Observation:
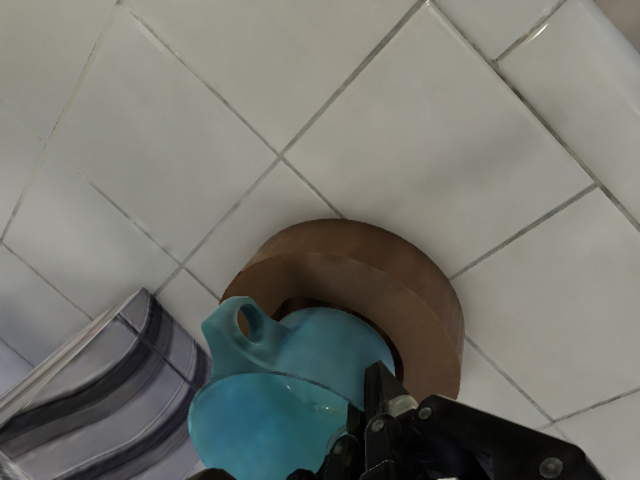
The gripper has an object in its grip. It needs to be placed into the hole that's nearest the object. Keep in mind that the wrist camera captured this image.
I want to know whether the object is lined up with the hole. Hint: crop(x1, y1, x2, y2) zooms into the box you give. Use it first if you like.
crop(210, 210, 480, 480)
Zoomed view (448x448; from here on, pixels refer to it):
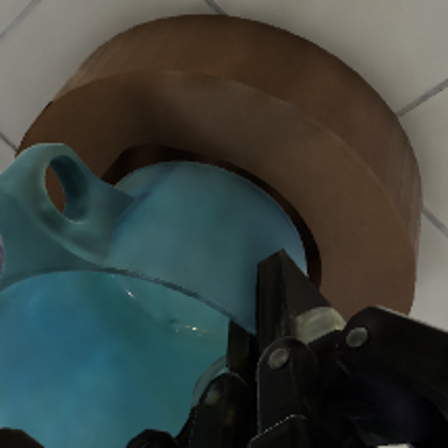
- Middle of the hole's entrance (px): (197, 253)
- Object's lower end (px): (202, 243)
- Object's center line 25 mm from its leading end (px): (179, 299)
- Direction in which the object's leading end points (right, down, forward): [0.29, -0.46, 0.84]
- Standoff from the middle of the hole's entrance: 3 mm
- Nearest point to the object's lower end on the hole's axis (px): (195, 259)
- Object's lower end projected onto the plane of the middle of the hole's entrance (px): (204, 237)
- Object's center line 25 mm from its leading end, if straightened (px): (178, 299)

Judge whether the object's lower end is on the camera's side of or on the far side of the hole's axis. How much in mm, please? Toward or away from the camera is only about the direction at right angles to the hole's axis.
Camera's side, 8 mm

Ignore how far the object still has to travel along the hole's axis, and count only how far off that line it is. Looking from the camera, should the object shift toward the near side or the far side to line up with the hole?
Far side

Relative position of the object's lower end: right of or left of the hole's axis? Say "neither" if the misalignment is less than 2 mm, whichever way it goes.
neither
